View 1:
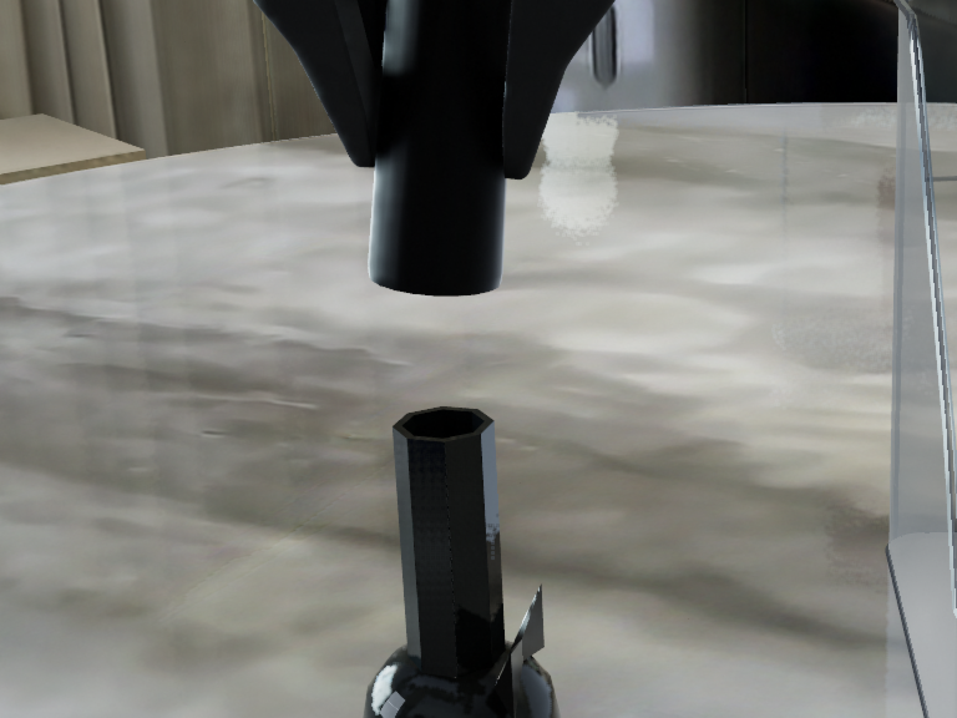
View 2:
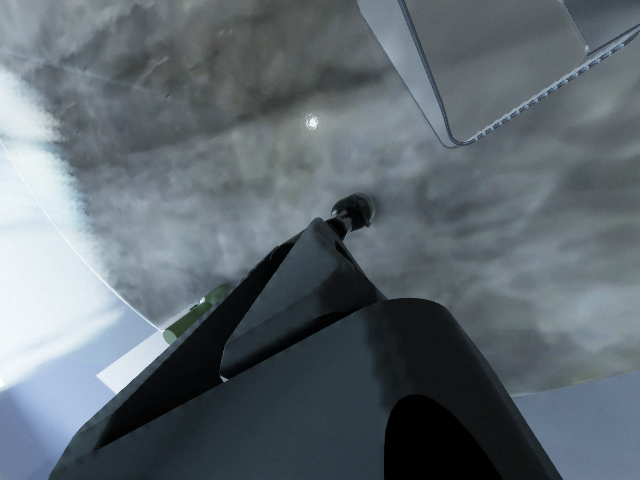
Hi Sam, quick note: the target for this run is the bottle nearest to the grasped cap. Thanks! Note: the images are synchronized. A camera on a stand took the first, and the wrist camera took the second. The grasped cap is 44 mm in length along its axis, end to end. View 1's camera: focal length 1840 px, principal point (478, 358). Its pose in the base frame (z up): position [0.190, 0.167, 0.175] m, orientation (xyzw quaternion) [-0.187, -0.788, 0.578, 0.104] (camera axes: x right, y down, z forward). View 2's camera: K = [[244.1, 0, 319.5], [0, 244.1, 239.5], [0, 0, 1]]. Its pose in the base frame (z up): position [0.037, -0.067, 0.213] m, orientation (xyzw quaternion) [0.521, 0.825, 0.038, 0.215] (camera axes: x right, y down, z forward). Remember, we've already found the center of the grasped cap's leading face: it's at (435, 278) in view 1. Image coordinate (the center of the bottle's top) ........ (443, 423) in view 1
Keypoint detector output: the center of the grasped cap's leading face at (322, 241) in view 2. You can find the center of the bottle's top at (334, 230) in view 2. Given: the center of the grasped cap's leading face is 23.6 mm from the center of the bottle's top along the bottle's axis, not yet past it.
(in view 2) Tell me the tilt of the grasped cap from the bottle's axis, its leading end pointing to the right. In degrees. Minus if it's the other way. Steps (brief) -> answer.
Leading end at (322, 241)
10 mm back along its center line: (317, 246)
If it were straight, that would be at (315, 247)
The difference has a component of 1.4 px to the right
At about 1.98 px/mm, that's 1.4 / 1.98 = 0.7 mm
Its tail end leans asin(0.7 / 10) = 4° that way, so its leading end points to the left
So: -4
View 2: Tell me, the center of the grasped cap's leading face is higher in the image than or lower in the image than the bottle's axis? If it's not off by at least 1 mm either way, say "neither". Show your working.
Leading end at (322, 241), bottle at (334, 230)
Gap along the axis ≈ 23.6 mm
Pushed straight on, it lands at (334, 230)
Its miss has a component of 0.4 px toward the top of the picture
Scale that way ≈ 1.59 px/mm
Offset = 0.4 / 1.59 = 0.3 mm
So: neither
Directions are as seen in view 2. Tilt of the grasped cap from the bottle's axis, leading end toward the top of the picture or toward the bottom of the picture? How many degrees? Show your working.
Leading end at (322, 241)
10 mm back along its center line: (317, 246)
If it were straight, that would be at (315, 247)
The difference has a component of 1.7 px toward the top of the picture
At about 1.97 px/mm, that's 1.7 / 1.97 = 0.9 mm
Its tail end leans asin(0.9 / 10) = 5° that way, so its leading end points toward the bottom of the picture
So: 5° down
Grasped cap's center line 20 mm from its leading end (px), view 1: (442, 150)
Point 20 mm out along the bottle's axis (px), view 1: (435, 301)
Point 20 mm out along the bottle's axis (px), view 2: (324, 240)
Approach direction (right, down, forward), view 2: [0.32, -0.29, 0.90]
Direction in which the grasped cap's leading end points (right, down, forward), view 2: [0.24, -0.21, 0.95]
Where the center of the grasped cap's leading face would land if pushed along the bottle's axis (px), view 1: (444, 422)
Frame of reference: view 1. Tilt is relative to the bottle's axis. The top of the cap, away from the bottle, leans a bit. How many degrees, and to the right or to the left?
6° to the right
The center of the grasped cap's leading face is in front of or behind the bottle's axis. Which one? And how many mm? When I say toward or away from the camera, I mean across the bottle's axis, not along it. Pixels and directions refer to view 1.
0.2 mm behind
